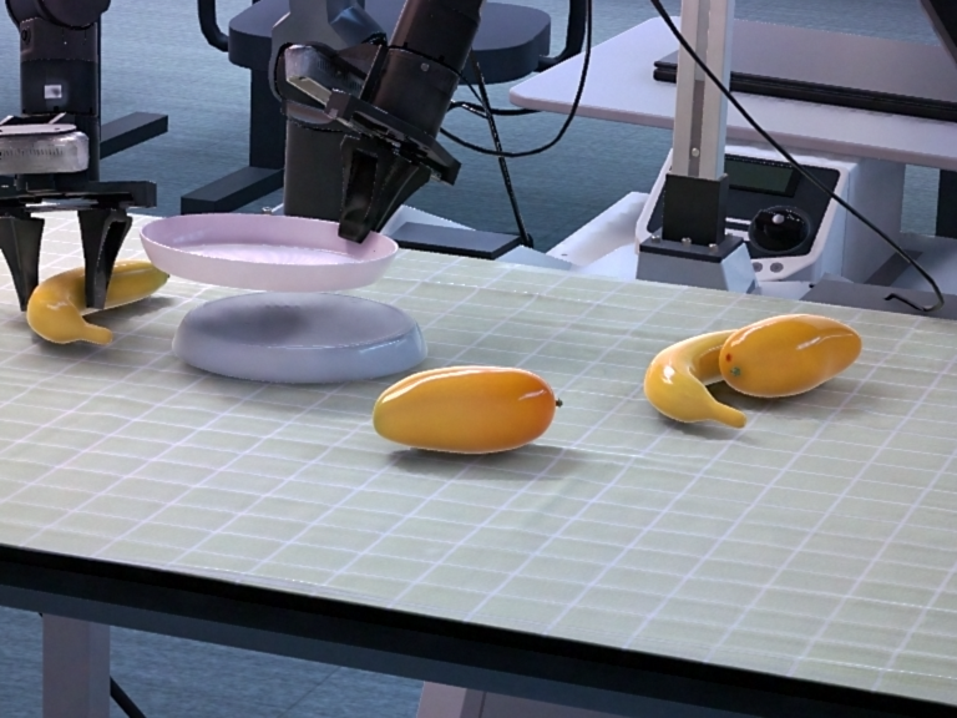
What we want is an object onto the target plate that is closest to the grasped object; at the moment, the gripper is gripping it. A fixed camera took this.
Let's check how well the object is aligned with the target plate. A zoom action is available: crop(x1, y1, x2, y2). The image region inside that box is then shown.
crop(0, 40, 550, 590)
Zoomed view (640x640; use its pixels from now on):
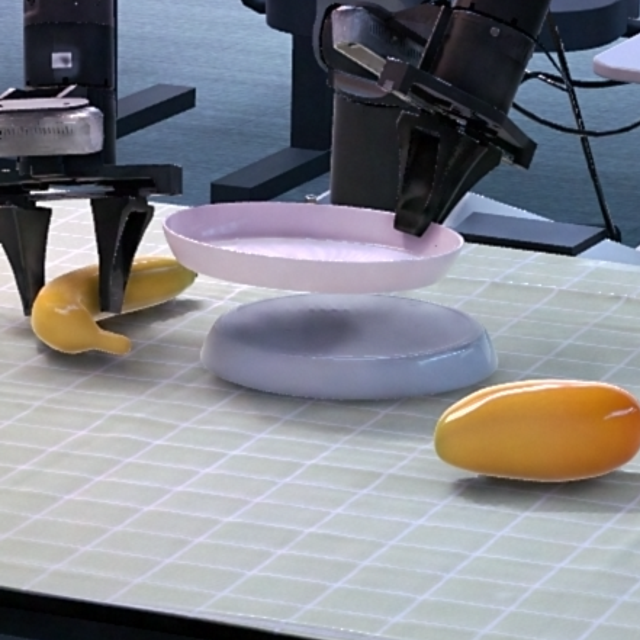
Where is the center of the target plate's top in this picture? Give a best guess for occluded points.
[350, 324]
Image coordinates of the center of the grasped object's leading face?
[311, 266]
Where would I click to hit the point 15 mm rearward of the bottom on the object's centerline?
[312, 242]
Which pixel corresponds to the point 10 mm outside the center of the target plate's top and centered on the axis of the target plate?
[350, 308]
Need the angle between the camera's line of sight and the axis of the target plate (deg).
75.1°
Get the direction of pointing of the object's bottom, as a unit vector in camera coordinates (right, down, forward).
[-0.08, 0.97, 0.22]
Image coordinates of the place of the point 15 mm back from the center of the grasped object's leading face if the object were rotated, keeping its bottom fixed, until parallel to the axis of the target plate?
[311, 242]
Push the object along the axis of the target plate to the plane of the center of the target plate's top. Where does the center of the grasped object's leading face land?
[310, 330]
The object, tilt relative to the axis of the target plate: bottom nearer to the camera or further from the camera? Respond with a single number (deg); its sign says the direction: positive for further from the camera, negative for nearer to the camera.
-2.8
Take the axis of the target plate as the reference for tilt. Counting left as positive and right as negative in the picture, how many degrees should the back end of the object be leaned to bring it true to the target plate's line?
2.6°
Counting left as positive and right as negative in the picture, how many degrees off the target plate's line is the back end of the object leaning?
-2.6°
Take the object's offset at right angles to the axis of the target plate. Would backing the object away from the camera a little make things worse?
No
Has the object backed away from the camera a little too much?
No
